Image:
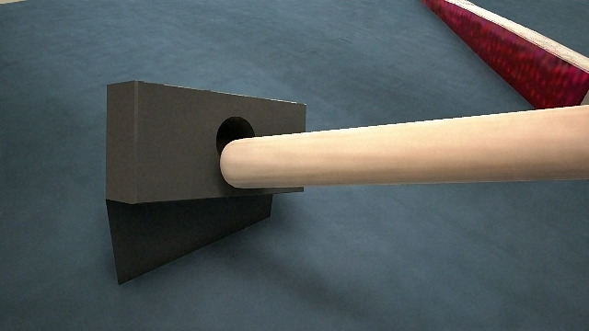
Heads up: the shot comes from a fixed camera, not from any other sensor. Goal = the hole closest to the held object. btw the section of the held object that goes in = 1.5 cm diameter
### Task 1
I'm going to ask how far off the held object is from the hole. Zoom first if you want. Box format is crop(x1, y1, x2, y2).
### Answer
crop(180, 70, 420, 310)
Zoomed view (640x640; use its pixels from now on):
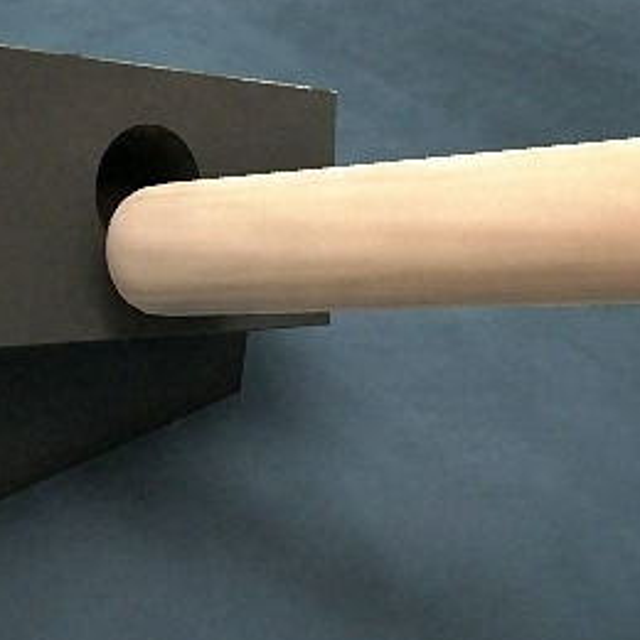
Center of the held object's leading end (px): (141, 251)
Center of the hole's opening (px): (150, 191)
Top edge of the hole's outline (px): (152, 123)
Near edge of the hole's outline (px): (95, 188)
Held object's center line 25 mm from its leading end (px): (328, 239)
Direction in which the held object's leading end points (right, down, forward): [-0.84, 0.05, 0.54]
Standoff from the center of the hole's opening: 2 mm
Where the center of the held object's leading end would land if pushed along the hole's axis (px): (127, 250)
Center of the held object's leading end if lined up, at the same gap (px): (164, 192)
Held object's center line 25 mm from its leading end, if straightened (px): (304, 261)

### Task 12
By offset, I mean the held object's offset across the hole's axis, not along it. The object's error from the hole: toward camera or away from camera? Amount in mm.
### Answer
Toward camera, 3 mm.

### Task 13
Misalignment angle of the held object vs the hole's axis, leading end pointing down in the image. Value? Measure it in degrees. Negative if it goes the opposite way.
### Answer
5

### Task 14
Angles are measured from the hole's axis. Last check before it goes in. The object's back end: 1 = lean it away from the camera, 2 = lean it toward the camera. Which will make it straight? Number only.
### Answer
2

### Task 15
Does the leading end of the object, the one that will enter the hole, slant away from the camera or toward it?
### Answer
toward

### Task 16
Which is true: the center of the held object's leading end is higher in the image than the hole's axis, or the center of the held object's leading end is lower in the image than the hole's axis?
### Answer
Lower

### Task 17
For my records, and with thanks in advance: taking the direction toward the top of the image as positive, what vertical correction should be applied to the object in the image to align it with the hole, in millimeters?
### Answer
+7 mm
